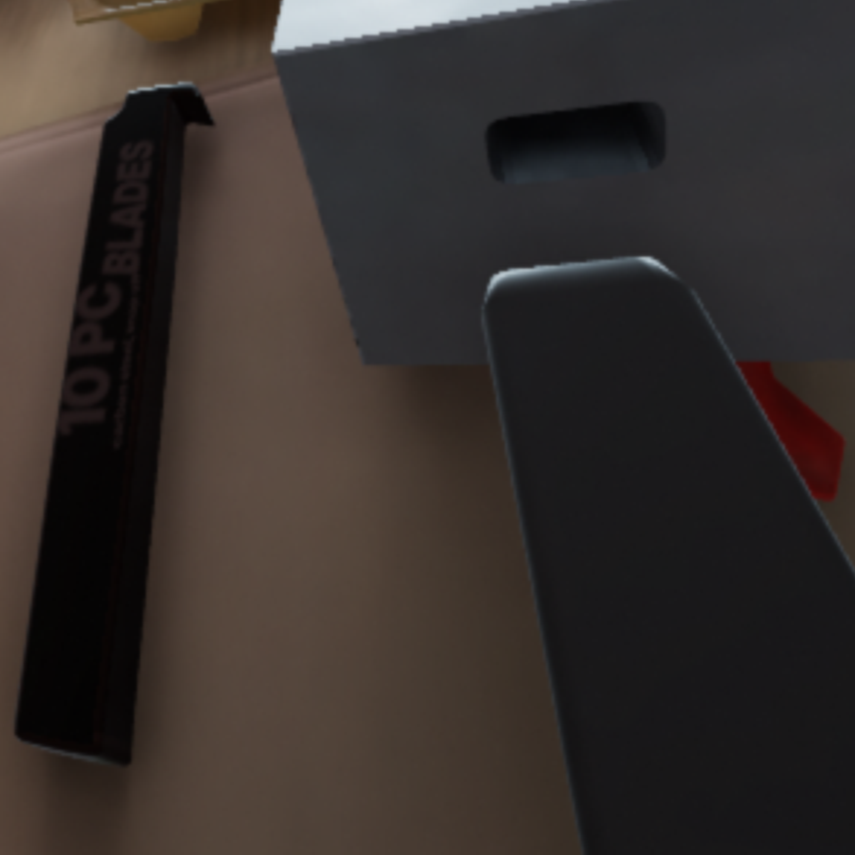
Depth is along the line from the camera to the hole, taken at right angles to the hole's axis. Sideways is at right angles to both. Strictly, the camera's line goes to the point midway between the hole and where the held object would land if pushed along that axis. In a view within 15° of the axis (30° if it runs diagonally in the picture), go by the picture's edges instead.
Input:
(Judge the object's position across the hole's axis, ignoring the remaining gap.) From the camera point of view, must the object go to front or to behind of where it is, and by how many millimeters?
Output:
To behind, 4 mm
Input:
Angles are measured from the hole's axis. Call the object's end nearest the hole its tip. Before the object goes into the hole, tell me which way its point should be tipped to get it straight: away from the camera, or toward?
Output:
Toward
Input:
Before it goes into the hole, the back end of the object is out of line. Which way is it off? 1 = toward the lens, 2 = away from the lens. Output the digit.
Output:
1
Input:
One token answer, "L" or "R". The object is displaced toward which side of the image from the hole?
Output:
L
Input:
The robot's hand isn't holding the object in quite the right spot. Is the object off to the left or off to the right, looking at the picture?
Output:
It's off to the left.
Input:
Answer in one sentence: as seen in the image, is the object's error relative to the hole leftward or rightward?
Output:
Its error is leftward.
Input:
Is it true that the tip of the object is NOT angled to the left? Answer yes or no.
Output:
no
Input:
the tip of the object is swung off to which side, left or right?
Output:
left
